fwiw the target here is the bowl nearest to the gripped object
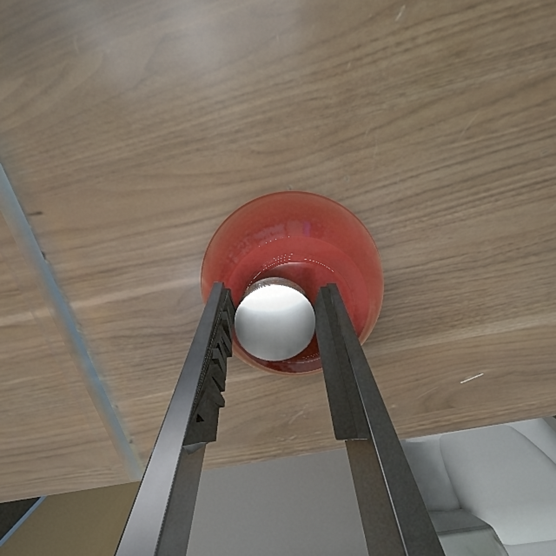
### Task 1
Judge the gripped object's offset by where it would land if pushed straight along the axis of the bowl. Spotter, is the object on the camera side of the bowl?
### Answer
Yes
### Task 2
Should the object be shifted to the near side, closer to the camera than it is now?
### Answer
No
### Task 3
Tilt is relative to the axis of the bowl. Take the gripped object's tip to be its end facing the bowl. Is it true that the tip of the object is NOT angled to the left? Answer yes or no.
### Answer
no
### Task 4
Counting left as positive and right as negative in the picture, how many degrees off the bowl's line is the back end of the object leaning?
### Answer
-4°
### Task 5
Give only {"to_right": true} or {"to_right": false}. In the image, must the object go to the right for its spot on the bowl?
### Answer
{"to_right": true}
